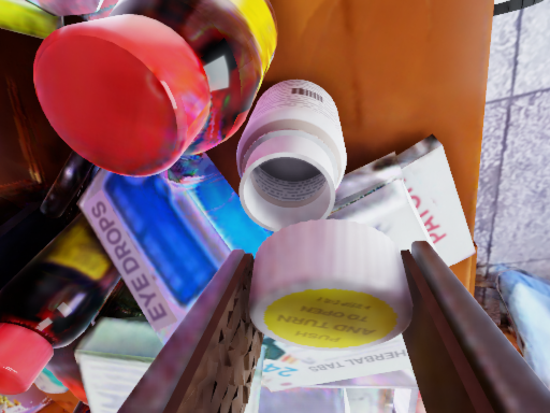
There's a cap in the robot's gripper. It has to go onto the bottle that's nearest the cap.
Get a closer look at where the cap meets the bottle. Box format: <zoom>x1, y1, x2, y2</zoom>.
<zoom>160, 110, 460, 410</zoom>
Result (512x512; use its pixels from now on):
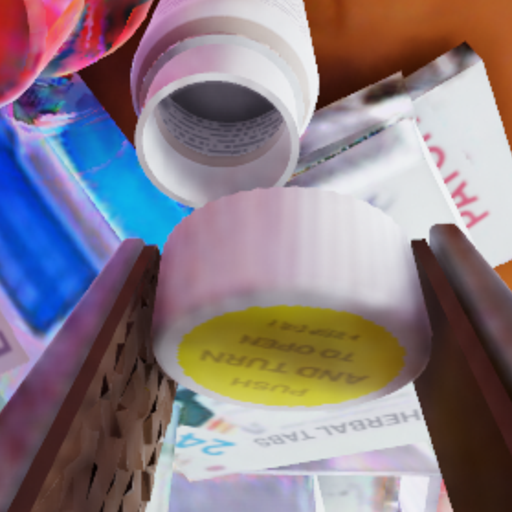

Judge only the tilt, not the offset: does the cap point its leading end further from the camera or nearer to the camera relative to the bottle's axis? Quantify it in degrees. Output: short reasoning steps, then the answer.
Leading end at (283, 268)
10 mm back along its center line: (286, 328)
If it were straight, that would be at (285, 321)
The difference has a component of 8.8 px further from the camera
At about 4.73 px/mm, that's 8.8 / 4.73 = 1.9 mm
Its tail end leans asin(1.9 / 10) = 11° that way, so its leading end points nearer to the camera
=> nearer, 11°

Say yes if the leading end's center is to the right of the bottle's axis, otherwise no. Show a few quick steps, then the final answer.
Leading end at (283, 268), bottle at (216, 148)
Gap along the axis ≈ 25.4 mm
Pushed straight on, it lands at (278, 172)
Its miss has a component of 62.8 px to the right
Scale that way ≈ 5.29 px/mm
Offset = 62.8 / 5.29 = 11.9 mm
=> yes

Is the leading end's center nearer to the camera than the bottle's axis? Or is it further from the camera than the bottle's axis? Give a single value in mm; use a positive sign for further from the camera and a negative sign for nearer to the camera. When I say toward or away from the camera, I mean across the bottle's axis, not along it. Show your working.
Leading end at (283, 268), bottle at (216, 148)
Gap along the axis ≈ 25.4 mm
Pushed straight on, it lands at (278, 172)
Its miss has a component of 22.6 px further from the camera
Scale that way ≈ 4.36 px/mm
Offset = 22.6 / 4.36 = 5.2 mm
=> 5.2

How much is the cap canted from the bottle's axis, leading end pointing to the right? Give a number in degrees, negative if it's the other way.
-1
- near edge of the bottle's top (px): (215, 71)
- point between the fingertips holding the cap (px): (286, 309)
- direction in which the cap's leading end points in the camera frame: [0.07, -0.71, 0.70]
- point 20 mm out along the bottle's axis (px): (208, 216)
